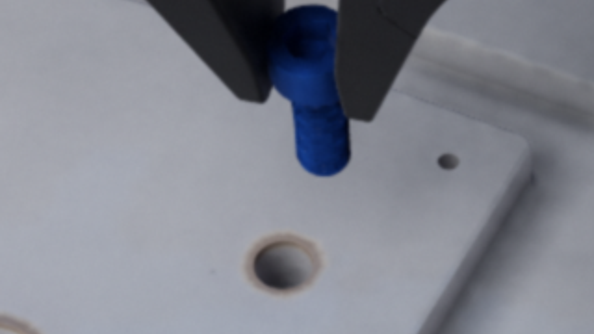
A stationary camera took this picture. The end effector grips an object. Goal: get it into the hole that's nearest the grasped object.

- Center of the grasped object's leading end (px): [323, 154]
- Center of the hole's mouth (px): [283, 264]
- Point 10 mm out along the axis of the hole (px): [281, 221]
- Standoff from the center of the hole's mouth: 27.4 mm
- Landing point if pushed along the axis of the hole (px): [328, 274]
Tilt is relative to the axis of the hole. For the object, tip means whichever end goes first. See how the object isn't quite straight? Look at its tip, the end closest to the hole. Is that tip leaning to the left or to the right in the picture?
Right
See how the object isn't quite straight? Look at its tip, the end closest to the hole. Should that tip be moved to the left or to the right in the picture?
Left
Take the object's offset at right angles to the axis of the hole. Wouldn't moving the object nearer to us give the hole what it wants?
No
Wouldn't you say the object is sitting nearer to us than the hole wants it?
Yes
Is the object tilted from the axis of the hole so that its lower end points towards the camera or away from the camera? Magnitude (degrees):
Away, 6.1°
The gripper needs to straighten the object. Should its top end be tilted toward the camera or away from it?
away
